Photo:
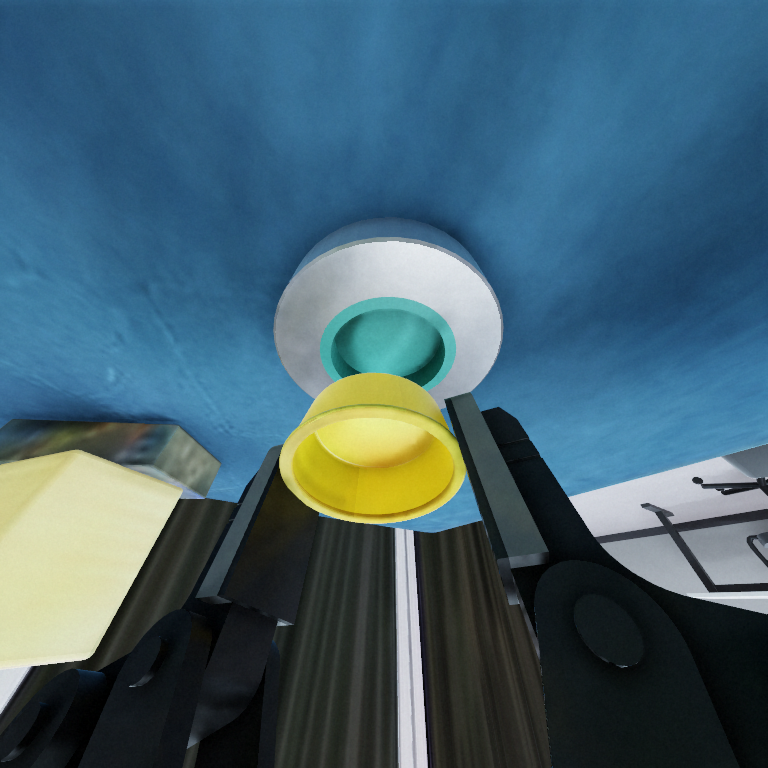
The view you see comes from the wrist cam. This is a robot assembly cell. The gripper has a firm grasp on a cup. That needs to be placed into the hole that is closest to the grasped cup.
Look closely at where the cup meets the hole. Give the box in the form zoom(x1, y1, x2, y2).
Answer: zoom(250, 250, 540, 540)
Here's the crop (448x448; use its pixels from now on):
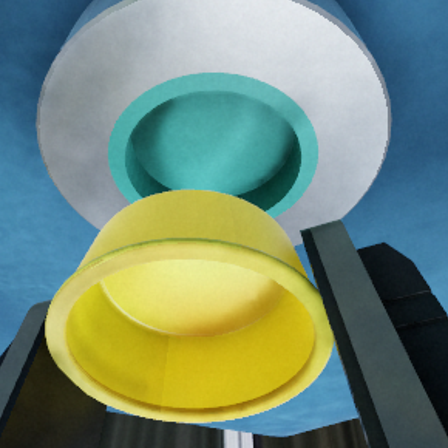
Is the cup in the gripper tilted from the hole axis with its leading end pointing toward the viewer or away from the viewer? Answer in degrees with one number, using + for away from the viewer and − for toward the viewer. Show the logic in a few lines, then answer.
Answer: If it were straight, the cup would be seen about 57° from end-on
It's seen about 45° from end-on
Its tail end leans 57 - 45 = 12° toward the viewer, so its leading end points away from the viewer
Answer: 12
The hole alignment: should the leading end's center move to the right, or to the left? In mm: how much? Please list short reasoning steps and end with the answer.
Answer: Leading end at (194, 272), hole at (212, 169)
Gap along the axis ≈ 32.1 mm
Pushed straight in, it lands at (197, 168)
Its miss has a component of 15.4 px to the left
Scale that way ≈ 3.79 px/mm
Offset = 15.4 / 3.79 = 4.1 mm
Answer: right, 4.1 mm
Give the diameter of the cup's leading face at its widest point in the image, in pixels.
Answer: 204 px
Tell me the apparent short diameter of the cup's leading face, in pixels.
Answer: 148 px
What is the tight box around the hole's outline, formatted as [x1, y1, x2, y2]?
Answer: [124, 90, 301, 224]
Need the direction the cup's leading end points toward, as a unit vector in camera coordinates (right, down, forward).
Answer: [0.00, -0.57, 0.82]
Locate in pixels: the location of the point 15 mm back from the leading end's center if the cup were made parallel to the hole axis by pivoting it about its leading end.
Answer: (191, 343)
